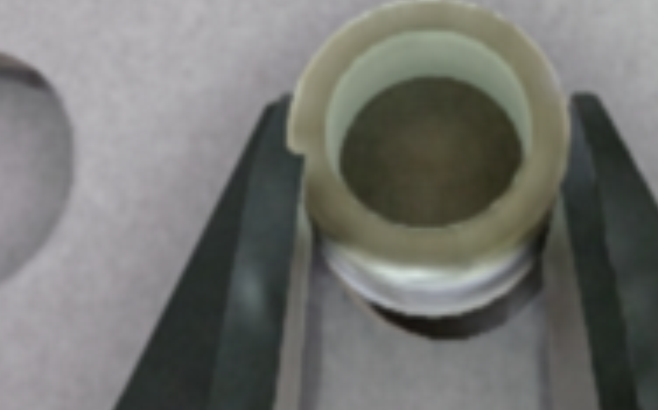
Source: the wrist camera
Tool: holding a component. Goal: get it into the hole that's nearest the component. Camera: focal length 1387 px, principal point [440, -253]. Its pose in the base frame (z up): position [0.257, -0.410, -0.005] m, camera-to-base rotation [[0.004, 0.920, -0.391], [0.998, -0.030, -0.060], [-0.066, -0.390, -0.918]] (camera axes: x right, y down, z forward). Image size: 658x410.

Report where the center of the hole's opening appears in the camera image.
[442, 204]
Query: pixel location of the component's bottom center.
[433, 194]
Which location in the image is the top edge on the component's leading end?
[434, 78]
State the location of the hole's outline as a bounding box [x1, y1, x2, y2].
[318, 78, 567, 339]
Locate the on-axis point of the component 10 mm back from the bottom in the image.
[429, 136]
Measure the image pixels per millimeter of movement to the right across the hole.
16.1
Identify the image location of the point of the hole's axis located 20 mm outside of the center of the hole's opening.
[415, 168]
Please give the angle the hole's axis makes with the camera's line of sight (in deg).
6°
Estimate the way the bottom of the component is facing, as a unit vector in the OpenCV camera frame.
[0.02, 0.57, 0.82]
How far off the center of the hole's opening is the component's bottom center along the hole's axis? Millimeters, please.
Hard to tell when looking along the axis: about 0 to 6 mm. A look from the side would settle it.
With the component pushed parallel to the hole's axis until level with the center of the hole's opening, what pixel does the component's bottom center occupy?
[438, 200]
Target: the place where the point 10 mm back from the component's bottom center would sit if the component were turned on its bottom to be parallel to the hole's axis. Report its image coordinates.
[420, 176]
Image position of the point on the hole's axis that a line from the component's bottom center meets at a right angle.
[437, 198]
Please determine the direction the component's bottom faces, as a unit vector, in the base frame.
[0.21, -0.04, -0.98]
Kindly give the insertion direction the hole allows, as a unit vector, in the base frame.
[0.00, 0.00, -1.00]
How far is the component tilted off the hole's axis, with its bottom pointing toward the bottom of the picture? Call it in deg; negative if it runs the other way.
+12
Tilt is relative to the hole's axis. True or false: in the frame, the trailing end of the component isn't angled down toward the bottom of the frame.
True
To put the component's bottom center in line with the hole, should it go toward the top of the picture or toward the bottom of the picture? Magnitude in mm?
0 mm
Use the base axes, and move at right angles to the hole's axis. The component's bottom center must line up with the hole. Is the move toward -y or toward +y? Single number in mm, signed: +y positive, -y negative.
0
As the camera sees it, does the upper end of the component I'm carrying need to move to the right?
No
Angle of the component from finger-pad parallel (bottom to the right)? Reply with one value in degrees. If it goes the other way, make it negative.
+3
